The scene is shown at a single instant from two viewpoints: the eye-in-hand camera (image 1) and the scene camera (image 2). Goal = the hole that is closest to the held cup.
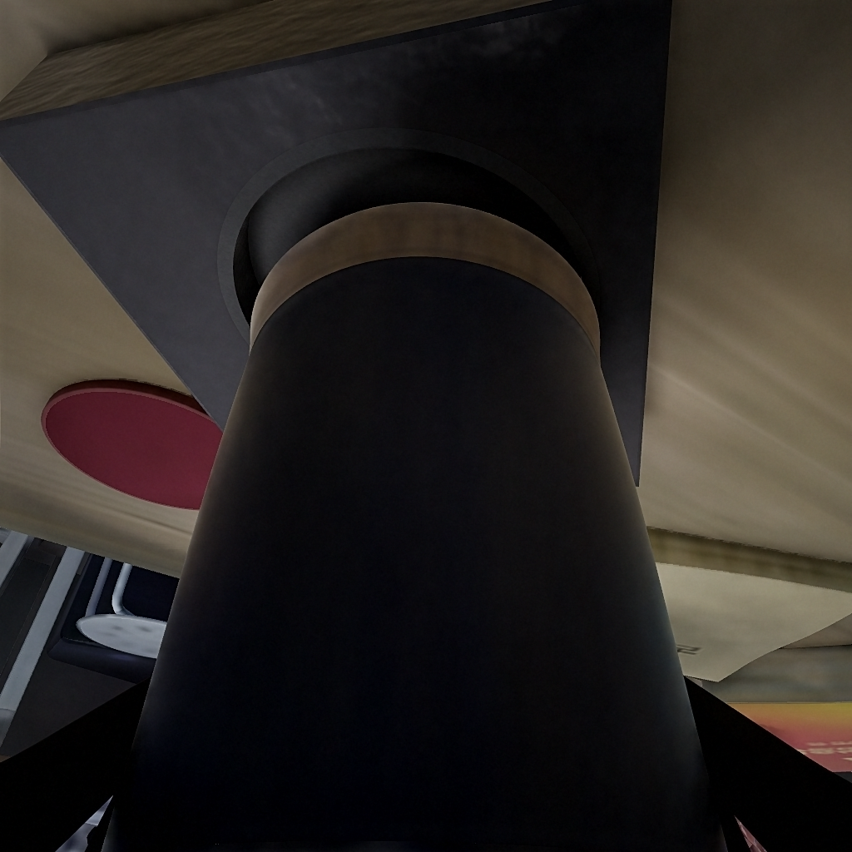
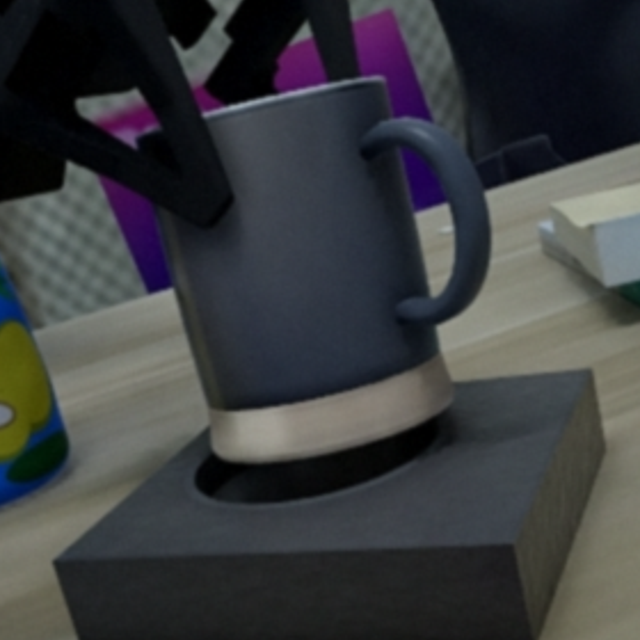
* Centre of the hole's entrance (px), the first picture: [407, 314]
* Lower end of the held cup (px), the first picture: [425, 354]
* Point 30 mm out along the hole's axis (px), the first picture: [390, 413]
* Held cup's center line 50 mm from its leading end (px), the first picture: [421, 535]
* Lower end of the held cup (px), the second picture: [334, 425]
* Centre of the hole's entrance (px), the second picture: [316, 449]
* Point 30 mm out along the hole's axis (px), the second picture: [294, 365]
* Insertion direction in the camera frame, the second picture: [0.23, 0.93, 0.29]
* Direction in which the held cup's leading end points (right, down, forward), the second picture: [0.24, 0.95, 0.18]
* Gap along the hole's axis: 6.6 mm
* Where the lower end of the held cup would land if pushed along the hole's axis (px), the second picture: [339, 443]
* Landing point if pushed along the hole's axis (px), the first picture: [428, 334]
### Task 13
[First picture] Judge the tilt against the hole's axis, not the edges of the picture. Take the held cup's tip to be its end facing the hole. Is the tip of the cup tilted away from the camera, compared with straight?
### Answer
Yes
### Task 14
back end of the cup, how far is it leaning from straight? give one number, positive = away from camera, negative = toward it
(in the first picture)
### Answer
-4.8°
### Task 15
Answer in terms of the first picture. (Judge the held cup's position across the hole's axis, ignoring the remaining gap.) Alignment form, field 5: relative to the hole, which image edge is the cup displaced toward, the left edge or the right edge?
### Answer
Right edge
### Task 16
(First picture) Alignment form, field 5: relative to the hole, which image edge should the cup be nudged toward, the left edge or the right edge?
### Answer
Left edge
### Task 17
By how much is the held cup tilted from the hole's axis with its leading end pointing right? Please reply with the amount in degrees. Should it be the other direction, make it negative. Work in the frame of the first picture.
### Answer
-4.3
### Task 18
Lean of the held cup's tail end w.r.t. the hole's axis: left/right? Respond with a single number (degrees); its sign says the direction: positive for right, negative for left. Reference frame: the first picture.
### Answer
4.3
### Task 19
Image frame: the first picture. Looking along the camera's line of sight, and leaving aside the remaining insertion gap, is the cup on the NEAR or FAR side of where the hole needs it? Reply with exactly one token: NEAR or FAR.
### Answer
FAR
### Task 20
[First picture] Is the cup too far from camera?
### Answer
Yes
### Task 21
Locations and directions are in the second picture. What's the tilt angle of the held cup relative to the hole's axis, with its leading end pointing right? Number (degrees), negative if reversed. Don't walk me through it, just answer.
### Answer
0.2
